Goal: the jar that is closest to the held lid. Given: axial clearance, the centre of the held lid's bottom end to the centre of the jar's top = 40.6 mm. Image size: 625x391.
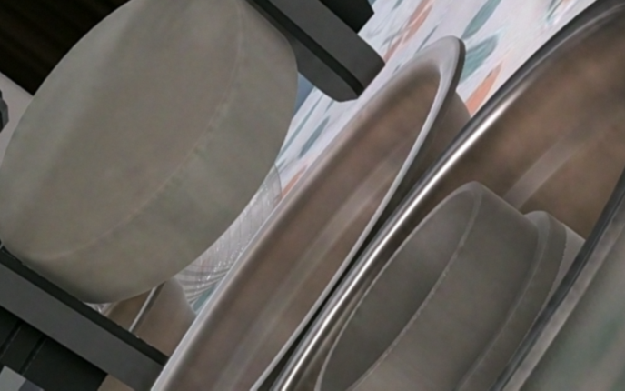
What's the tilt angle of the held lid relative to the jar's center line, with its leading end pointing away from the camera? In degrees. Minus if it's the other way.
26
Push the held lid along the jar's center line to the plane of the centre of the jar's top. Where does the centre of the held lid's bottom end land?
(382, 314)
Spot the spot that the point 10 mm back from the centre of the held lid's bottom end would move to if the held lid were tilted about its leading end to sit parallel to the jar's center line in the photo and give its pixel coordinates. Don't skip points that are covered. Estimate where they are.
(115, 119)
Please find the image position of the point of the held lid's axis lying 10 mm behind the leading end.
(124, 121)
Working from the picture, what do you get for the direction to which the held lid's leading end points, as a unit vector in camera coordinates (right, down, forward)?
[0.63, 0.58, 0.52]
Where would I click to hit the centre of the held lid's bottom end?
(169, 158)
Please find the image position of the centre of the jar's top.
(395, 293)
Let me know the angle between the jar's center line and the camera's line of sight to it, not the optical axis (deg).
79
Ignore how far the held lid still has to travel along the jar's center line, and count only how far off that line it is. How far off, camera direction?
1 mm too close to the camera.
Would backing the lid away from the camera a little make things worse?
No
